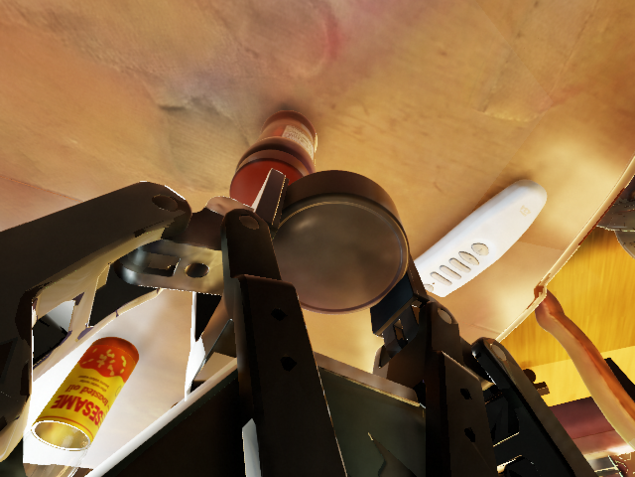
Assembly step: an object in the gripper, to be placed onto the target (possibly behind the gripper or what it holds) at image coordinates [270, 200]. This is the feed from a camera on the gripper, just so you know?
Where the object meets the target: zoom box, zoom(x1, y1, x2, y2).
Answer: zoom(170, 30, 510, 370)
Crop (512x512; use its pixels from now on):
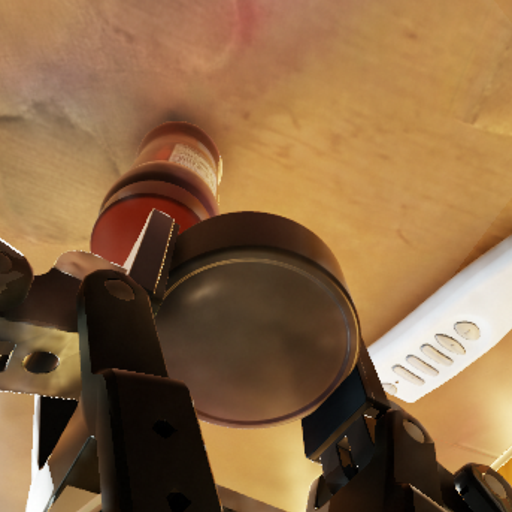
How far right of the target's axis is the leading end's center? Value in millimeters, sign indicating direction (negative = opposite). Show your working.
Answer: Leading end at (246, 304), target at (151, 256)
Gap along the axis ≈ 38.3 mm
Pushed straight on, it lands at (241, 241)
Its miss has a component of 87.9 px right
Scale that way ≈ 3.1 px/mm
Offset = 87.9 / 3.1 = 28.4 mm
Final answer: +28.4
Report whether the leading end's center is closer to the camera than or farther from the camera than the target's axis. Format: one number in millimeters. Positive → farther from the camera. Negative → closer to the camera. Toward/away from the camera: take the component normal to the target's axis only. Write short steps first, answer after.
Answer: Leading end at (246, 304), target at (151, 256)
Gap along the axis ≈ 38.3 mm
Pushed straight on, it lands at (241, 241)
Its miss has a component of 26.8 px closer to the camera
Scale that way ≈ 2.83 px/mm
Offset = 26.8 / 2.83 = 9.5 mm
Final answer: -9.5
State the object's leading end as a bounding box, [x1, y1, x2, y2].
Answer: [147, 209, 345, 379]
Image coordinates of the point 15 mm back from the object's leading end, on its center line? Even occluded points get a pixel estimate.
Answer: (247, 340)
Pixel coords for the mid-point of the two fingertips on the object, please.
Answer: (240, 291)
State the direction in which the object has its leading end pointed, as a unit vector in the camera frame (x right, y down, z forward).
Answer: [0.03, -0.55, 0.83]
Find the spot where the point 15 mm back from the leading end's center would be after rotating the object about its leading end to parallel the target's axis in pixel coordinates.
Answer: (248, 339)
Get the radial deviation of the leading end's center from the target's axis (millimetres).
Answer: 29.9 mm
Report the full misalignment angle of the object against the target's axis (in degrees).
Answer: 2°
